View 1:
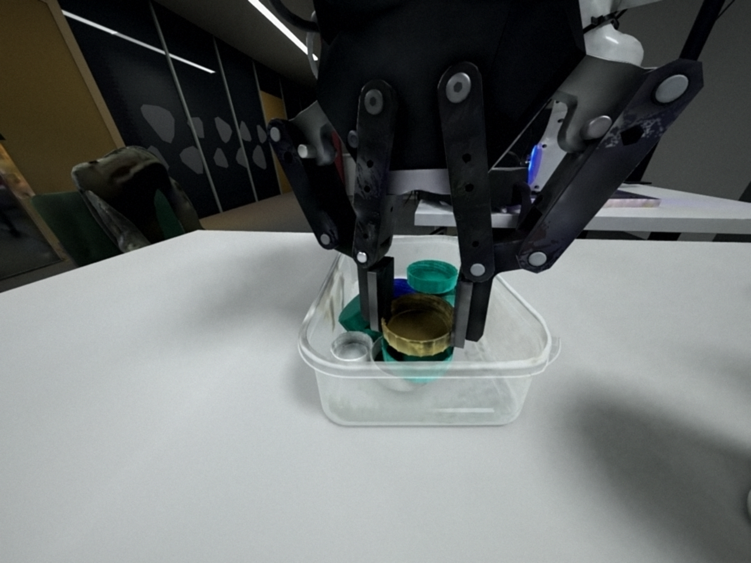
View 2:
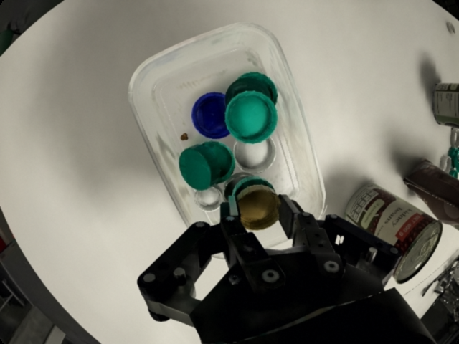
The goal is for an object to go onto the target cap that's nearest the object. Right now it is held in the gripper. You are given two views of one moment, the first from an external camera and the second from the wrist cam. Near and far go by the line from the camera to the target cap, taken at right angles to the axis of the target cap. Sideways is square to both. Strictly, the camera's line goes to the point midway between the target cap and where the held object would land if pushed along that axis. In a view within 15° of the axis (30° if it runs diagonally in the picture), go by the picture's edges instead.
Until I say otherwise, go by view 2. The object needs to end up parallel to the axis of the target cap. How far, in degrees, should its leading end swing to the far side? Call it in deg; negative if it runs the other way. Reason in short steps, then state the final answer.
If it were straight, the object would be seen about 29° from end-on
It's seen about 33° from end-on
Its rear end leans 33 - 29 = 4° to the far side, so its leading end points to the near side
Answer: 4
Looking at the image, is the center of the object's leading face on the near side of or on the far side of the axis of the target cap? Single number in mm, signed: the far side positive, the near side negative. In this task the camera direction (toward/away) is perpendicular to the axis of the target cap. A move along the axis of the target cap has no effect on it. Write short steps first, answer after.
View 2: leading end at [256, 204], target cap at [254, 200]
View 1: leading end at [418, 329], target cap at [417, 340]
Let g be the gap along the axis, d the offset away from view 2's camera, and s the offset to the right in view 2
s ≈ 0.0 mm
In view 2 it looks 3.9 mm out along the axis: 0.46 g + 0.89 d = 3.9
In view 1 it looks 6.1 mm out along the axis: 0.75 g - 0.65 d + 0.12 s = 6.1
Solving: g = 8.2 mm, d = 0.1 mm
Answer: 0.1
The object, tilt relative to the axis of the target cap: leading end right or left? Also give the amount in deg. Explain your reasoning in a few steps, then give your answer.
Leading end at [256, 204]
10 mm back along its center line: [258, 210]
If it were straight, that would be at [258, 210]
The difference has a component of 0.5 px left
At about 1.22 px/mm, that's 0.5 / 1.22 = 0.4 mm
Its rear end leans asin(0.4 / 10) = 2° that way, so its leading end points right
Answer: 2° right
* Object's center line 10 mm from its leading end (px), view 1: [418, 315]
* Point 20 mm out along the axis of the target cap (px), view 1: [418, 312]
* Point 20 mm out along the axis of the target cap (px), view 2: [258, 210]
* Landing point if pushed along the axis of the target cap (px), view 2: [254, 200]
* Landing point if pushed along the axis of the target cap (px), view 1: [417, 341]
